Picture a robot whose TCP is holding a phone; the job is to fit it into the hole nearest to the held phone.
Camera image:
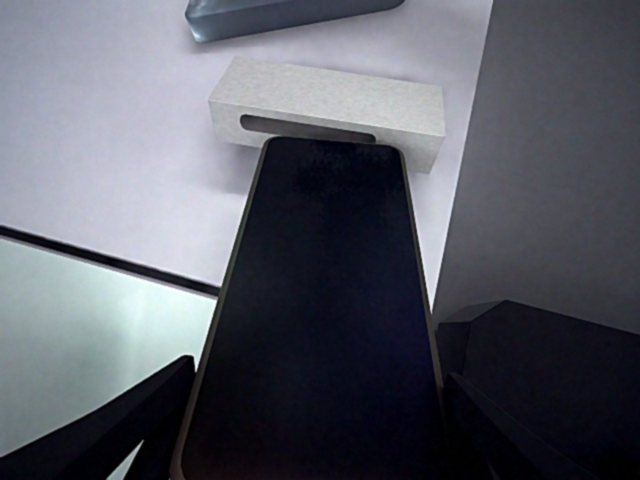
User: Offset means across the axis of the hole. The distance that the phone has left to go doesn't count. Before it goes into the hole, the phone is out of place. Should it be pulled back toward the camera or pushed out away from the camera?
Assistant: Pushed out

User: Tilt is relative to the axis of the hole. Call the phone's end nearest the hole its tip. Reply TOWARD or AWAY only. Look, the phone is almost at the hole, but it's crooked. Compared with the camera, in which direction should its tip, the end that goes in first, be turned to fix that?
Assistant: TOWARD

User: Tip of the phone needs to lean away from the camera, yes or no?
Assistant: No

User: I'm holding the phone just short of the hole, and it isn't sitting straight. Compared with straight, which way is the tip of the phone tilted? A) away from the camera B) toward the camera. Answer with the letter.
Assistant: A

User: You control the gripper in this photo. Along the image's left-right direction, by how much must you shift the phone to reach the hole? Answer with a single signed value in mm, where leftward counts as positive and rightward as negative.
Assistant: +16.5 mm

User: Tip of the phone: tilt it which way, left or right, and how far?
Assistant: 5° to the right

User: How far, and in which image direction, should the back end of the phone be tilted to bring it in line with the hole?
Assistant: 5° to the left
